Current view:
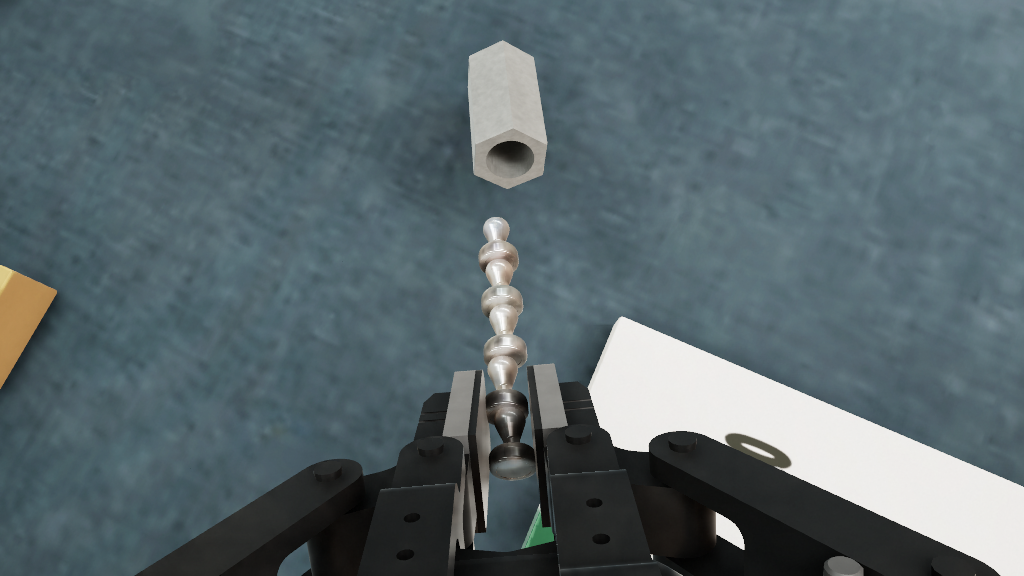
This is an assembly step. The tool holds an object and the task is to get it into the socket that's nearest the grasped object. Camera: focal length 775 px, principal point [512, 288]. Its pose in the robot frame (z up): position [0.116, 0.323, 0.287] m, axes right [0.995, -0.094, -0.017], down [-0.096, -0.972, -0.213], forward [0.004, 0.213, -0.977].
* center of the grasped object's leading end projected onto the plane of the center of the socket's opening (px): [490, 161]
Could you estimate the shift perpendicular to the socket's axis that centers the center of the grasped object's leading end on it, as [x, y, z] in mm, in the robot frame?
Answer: [6.2, 0.0, 0.0]
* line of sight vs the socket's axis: 42°
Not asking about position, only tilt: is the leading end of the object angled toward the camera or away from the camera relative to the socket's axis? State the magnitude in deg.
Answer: 0°
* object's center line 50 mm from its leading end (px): [505, 366]
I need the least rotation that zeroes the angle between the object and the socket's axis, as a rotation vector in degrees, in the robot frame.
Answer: [0, 0, 1]
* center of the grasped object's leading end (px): [495, 223]
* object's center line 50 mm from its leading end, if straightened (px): [508, 367]
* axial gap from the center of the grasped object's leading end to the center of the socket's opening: 27 mm
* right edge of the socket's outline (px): [534, 157]
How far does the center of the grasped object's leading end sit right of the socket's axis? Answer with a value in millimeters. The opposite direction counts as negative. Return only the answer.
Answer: -6
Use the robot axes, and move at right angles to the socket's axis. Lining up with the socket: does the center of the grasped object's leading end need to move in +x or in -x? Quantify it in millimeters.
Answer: +x, 6 mm
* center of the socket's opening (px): [510, 160]
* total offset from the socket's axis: 6 mm
